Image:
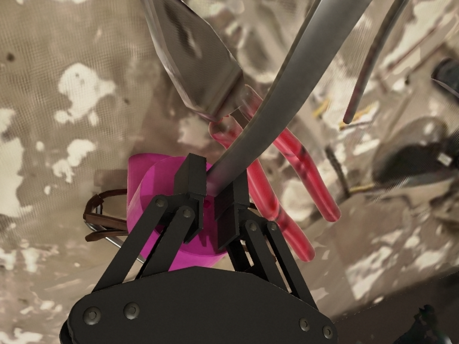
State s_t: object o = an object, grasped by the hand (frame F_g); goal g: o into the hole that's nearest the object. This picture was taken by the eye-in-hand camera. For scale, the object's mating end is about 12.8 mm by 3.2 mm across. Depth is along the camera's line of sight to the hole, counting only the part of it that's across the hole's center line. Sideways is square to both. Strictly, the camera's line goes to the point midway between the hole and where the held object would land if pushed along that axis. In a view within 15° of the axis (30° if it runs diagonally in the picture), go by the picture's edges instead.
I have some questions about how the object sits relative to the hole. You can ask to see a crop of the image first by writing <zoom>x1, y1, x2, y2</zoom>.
<zoom>120, 90, 260, 230</zoom>
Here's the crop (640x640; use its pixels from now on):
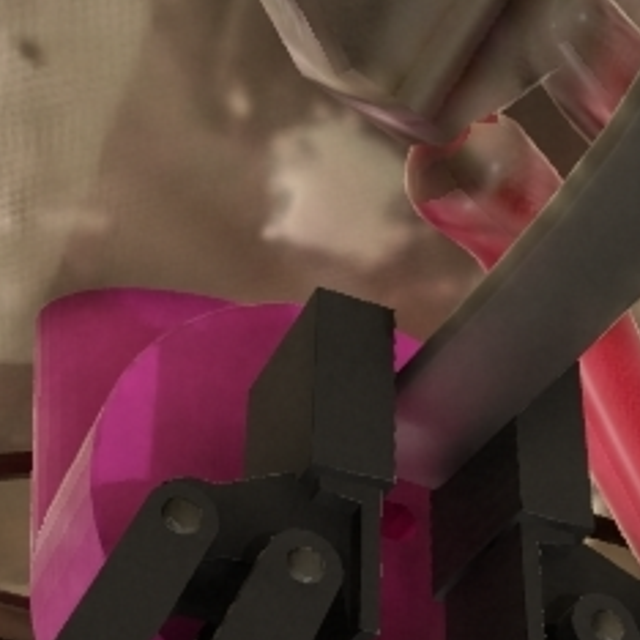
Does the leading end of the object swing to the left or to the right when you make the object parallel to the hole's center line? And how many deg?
0°
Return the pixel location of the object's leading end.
(389, 464)
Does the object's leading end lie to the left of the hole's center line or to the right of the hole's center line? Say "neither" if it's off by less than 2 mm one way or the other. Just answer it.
neither
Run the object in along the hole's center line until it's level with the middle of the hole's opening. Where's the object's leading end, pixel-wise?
(339, 527)
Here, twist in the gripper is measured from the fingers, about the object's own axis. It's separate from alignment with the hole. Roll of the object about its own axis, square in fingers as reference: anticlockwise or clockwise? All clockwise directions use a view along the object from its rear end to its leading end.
Clockwise
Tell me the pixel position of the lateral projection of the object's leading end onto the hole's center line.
(405, 447)
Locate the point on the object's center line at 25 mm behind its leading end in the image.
(493, 333)
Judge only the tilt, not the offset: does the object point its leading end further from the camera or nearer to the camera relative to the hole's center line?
Further
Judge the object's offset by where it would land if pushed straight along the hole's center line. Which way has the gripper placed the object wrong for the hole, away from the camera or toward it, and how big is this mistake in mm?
Toward the camera, 3 mm.
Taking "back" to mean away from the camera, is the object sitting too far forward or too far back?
too far forward
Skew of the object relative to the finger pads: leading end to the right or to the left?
Right
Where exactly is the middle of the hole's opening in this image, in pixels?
(354, 510)
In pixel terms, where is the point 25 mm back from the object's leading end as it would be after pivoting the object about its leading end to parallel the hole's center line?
(509, 313)
